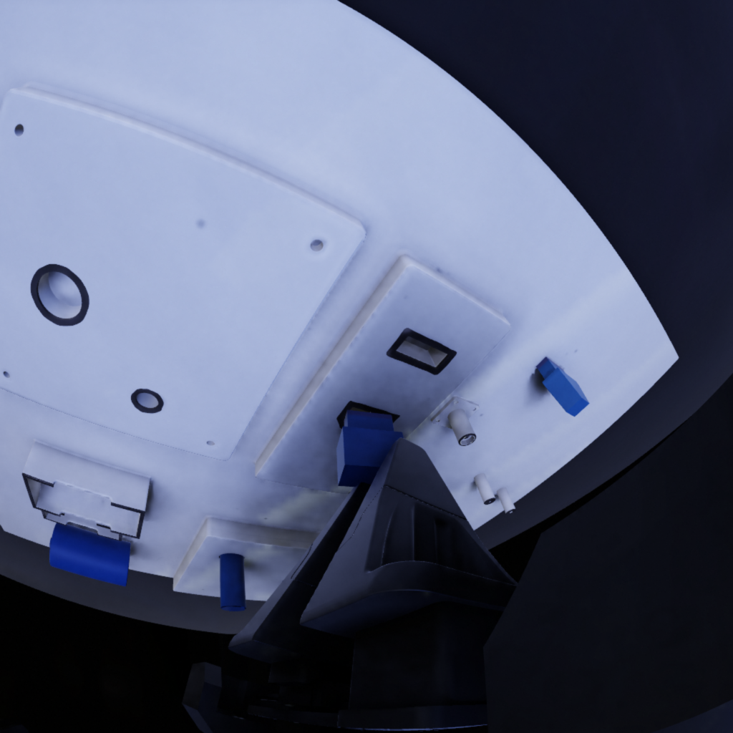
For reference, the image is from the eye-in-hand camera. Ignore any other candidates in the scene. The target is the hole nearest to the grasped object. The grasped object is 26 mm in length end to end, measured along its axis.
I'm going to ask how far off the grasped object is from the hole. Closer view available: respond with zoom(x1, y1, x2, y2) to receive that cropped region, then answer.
zoom(280, 360, 450, 530)
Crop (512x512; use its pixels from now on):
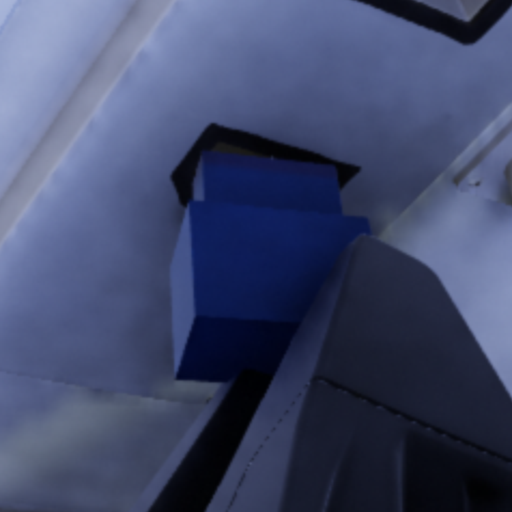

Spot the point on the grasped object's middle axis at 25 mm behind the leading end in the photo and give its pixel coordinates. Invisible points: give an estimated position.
(280, 347)

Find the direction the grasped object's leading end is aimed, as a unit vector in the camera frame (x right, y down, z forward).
[-0.08, -0.63, 0.78]

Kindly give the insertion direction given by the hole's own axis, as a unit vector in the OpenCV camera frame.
[-0.19, -0.66, 0.73]

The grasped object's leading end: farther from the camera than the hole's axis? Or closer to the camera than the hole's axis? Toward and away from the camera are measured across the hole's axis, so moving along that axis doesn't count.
closer

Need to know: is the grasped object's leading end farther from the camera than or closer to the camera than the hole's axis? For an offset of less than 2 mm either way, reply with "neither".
closer

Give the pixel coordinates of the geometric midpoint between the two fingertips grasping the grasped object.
(347, 285)

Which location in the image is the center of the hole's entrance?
(258, 183)

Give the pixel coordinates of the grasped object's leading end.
(262, 180)

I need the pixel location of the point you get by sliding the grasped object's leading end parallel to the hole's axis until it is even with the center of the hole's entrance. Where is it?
(255, 152)

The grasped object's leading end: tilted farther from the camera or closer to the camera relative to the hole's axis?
farther

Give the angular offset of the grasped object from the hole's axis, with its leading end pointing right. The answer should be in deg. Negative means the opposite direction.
5.9

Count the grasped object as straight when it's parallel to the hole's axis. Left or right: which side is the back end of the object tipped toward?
Left

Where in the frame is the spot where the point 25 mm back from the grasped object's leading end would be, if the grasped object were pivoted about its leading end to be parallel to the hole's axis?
(305, 351)
